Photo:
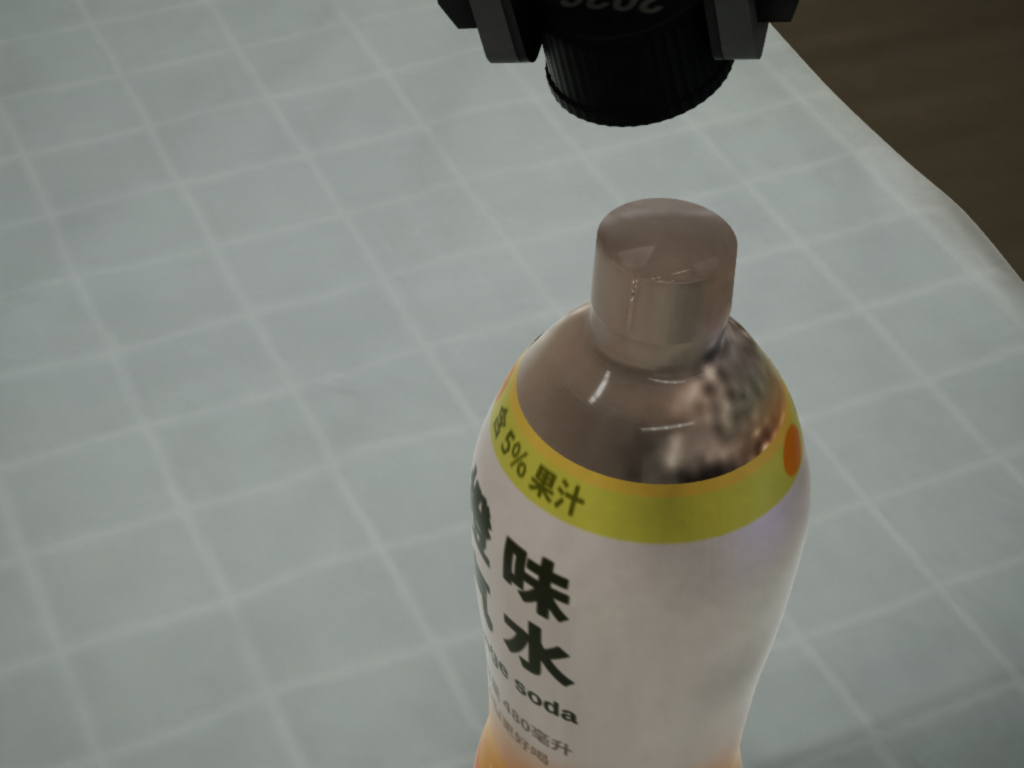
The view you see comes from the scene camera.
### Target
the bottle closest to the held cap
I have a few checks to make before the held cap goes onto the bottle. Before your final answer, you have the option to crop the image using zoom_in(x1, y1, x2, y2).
zoom_in(340, 0, 850, 510)
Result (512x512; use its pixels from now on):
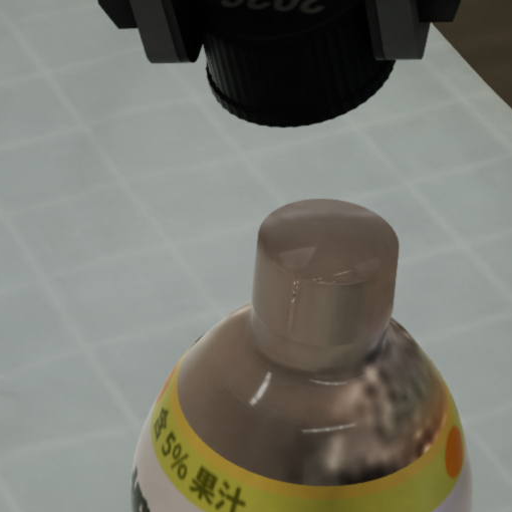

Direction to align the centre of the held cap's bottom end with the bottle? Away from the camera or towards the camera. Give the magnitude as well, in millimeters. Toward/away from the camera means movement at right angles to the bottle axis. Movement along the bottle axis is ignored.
5.2 mm away

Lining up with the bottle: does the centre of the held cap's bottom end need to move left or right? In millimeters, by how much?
7.6 mm right

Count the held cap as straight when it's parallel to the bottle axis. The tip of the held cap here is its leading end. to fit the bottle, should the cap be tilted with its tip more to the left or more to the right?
left

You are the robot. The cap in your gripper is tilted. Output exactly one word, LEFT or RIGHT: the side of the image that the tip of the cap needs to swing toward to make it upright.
LEFT

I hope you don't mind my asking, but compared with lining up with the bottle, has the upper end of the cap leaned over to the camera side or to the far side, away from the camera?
Camera side

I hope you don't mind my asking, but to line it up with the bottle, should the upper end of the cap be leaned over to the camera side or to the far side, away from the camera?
Far side

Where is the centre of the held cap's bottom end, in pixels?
(302, 63)

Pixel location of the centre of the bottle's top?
(328, 240)

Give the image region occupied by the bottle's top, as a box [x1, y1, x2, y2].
[257, 198, 399, 285]

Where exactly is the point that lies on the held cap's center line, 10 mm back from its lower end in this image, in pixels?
(291, 14)

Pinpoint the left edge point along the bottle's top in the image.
(257, 233)

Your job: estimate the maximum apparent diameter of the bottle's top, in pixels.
142

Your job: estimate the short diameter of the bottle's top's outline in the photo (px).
86

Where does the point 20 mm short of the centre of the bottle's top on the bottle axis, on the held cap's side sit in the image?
(339, 146)

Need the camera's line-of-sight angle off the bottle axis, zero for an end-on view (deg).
53

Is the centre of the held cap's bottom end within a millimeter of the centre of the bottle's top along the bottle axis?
no

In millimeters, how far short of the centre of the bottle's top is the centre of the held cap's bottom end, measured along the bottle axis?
38.8 mm

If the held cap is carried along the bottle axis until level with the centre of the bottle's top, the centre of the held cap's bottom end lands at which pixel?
(283, 254)
